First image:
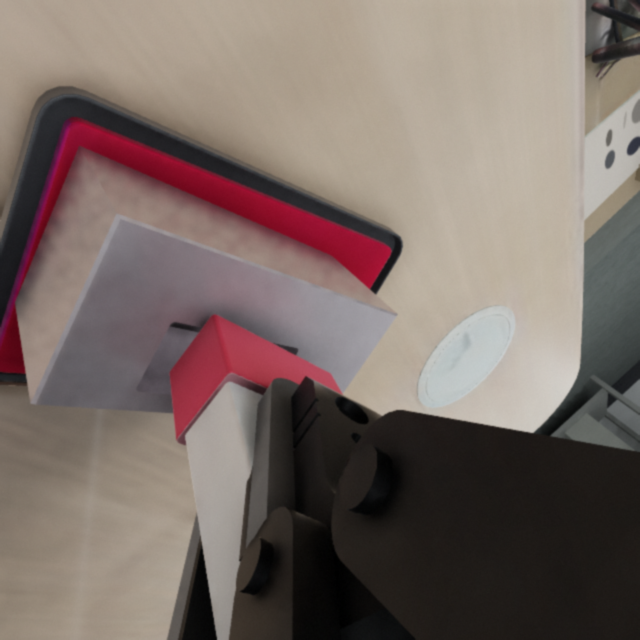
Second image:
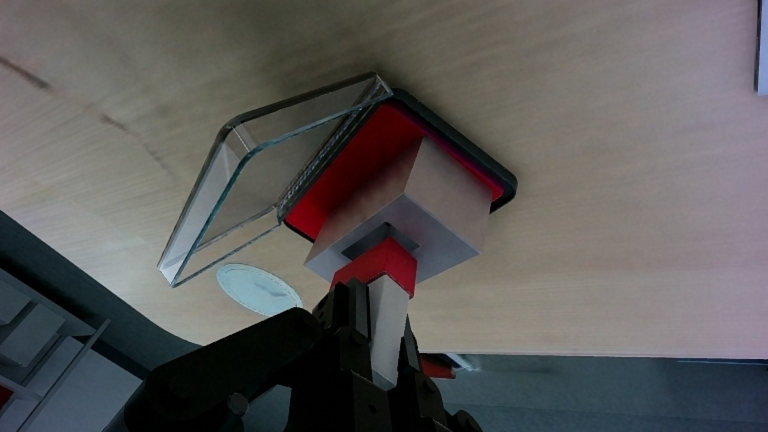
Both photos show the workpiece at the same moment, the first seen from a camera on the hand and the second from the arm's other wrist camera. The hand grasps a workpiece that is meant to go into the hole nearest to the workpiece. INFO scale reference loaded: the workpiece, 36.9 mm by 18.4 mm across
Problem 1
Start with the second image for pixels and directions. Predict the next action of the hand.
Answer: Tilt the workpiece's back end 5° left and 13° away from the camera, pivoting on its leading end. Twist it 7° counterclockwise, as seen from its back end. Move the workpiece 1.4 mm left and 5.6 mm toward the camera. Then slide it straight in.
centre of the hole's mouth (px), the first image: [224, 368]
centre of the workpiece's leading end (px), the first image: [255, 373]
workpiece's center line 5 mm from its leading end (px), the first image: [260, 386]
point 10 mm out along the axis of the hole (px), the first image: [240, 394]
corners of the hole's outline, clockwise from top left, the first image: [171, 321], [299, 348], [264, 403], [134, 391]
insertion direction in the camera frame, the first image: [-0.51, -0.56, 0.66]
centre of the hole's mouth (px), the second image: [378, 249]
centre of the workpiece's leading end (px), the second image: [375, 267]
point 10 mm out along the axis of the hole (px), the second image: [371, 266]
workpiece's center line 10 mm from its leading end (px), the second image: [371, 282]
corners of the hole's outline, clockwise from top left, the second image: [340, 252], [386, 221], [420, 246], [371, 274]
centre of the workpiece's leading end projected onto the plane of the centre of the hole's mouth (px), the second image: [378, 257]
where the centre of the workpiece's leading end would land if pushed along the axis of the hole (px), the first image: [246, 359]
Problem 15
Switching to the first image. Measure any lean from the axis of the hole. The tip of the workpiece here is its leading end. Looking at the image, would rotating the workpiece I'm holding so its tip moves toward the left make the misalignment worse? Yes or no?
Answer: No
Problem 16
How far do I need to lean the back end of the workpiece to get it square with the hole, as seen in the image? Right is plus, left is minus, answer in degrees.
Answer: 9°
